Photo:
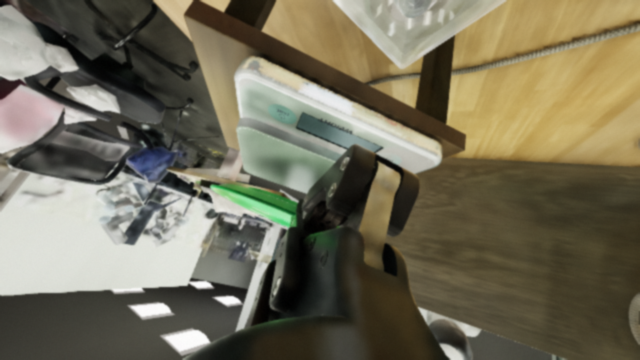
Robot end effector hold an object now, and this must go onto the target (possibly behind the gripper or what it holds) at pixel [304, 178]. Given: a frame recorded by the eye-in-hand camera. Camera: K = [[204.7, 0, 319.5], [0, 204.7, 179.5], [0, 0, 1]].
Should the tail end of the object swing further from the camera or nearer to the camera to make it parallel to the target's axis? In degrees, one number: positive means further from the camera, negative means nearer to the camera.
0.0

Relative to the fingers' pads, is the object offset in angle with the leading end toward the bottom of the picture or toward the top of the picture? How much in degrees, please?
Up, 60.6°

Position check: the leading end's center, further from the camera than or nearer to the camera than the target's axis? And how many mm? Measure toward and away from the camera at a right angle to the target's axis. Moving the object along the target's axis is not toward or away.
Unclear from this view: probably between 7.0 mm nearer and 11.0 mm further. A closer look or another angle would help.

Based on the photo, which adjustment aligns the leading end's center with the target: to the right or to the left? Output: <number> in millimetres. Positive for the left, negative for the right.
-1.2

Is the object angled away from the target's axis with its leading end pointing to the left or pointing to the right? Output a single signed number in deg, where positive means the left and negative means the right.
-6.2

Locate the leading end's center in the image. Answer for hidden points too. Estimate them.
(293, 210)

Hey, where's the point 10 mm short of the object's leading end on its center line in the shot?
(290, 218)

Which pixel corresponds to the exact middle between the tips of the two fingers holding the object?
(306, 212)

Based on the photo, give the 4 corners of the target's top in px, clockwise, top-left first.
(233, 122), (400, 188), (338, 205), (243, 172)

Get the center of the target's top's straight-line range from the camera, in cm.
24.4 cm

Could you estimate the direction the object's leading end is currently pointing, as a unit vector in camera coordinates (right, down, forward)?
[0.37, -0.88, 0.31]

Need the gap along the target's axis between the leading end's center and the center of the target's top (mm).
39.0 mm

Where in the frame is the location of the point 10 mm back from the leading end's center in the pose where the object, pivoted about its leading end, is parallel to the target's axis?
(291, 218)

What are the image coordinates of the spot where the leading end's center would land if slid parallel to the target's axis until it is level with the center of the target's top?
(303, 179)
